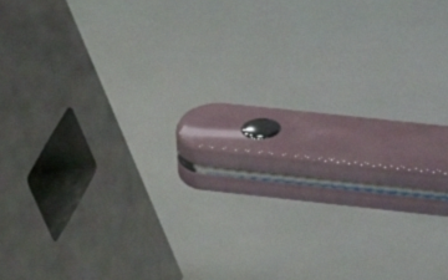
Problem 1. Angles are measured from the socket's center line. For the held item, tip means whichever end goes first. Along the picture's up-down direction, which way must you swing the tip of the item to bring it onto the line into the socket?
Downward

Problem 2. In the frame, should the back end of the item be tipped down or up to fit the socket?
up

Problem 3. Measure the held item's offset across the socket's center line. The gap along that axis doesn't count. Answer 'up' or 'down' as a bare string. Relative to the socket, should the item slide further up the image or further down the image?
down

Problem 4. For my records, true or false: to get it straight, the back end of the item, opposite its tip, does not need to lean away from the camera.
True

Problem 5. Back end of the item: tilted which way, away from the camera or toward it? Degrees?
Away from the camera, 12°

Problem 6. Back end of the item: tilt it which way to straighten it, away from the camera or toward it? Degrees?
Toward the camera, 12°
